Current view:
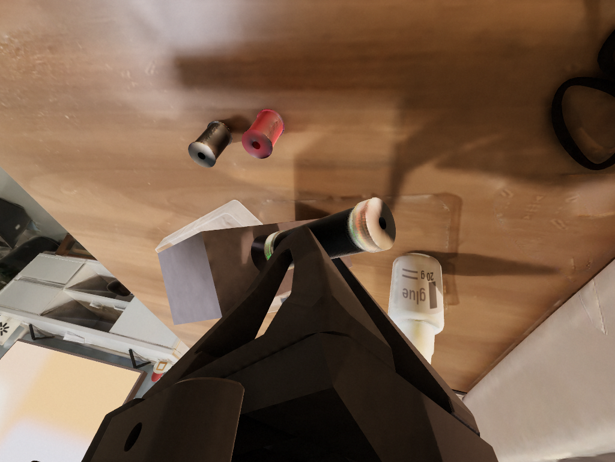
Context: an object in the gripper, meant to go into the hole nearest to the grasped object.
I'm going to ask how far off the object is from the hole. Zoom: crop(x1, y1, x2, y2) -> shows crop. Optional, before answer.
crop(210, 140, 450, 380)
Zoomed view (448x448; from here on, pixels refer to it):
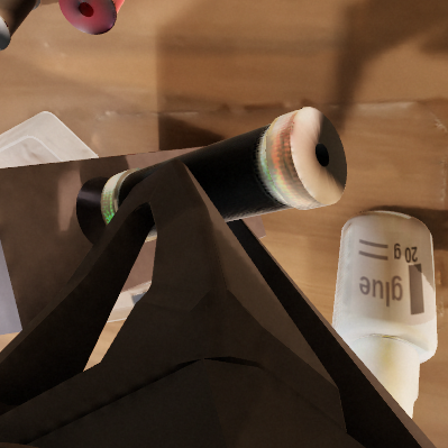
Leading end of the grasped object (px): [128, 208]
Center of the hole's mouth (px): [106, 213]
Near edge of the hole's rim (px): [78, 222]
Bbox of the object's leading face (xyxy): [99, 173, 155, 244]
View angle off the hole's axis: 44°
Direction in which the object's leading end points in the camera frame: [-0.70, 0.22, 0.68]
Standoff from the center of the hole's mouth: 5.6 mm
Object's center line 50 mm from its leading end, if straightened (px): [282, 158]
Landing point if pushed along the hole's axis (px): [115, 212]
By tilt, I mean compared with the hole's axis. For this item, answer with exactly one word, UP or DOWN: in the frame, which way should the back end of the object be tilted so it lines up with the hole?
UP
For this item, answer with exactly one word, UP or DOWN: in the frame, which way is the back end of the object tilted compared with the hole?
DOWN
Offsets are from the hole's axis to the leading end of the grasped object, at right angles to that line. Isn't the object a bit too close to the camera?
No
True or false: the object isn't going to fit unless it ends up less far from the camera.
True
